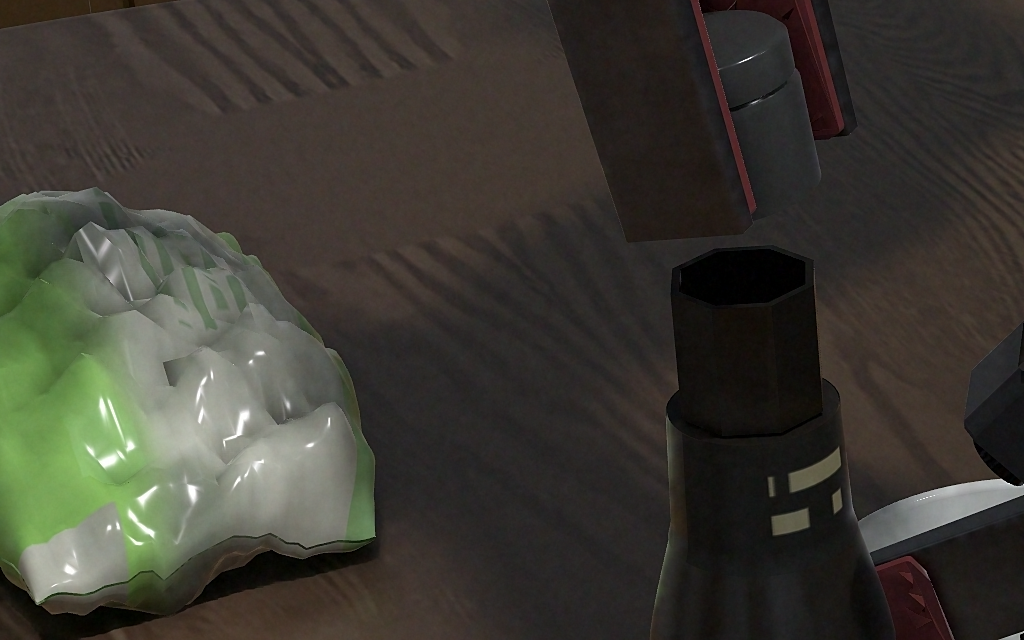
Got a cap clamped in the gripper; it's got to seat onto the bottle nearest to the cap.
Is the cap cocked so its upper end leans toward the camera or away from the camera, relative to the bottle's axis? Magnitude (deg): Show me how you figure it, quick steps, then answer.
Lower end at (728, 192)
10 mm back along its center line: (716, 137)
If it were straight, that would be at (723, 137)
The difference has a component of 1.4 px away from the camera
At about 2.39 px/mm, that's 1.4 / 2.39 = 0.6 mm
Its upper end leans asin(0.6 / 10) = 3° that way, so its lower end points toward the camera
So: away, 3 degrees
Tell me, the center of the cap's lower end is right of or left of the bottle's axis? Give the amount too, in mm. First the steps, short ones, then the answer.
Lower end at (728, 192), bottle at (742, 276)
Gap along the axis ≈ 18.2 mm
Pushed straight on, it lands at (736, 292)
Its miss has a component of 6.5 px left
Scale that way ≈ 5.98 px/mm
Offset = 6.5 / 5.98 = 1.1 mm
So: left, 1.1 mm
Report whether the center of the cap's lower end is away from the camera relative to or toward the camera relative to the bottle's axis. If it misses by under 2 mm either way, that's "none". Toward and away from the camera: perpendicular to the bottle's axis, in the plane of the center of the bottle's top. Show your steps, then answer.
Lower end at (728, 192), bottle at (742, 276)
Gap along the axis ≈ 18.2 mm
Pushed straight on, it lands at (736, 292)
Its miss has a component of 15.1 px toward the camera
Scale that way ≈ 2.53 px/mm
Offset = 15.1 / 2.53 = 6.0 mm
So: toward
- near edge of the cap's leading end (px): (730, 226)
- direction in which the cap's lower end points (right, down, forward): [0.22, 0.90, 0.36]
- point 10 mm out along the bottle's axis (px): (737, 222)
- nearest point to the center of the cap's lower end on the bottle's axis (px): (733, 177)
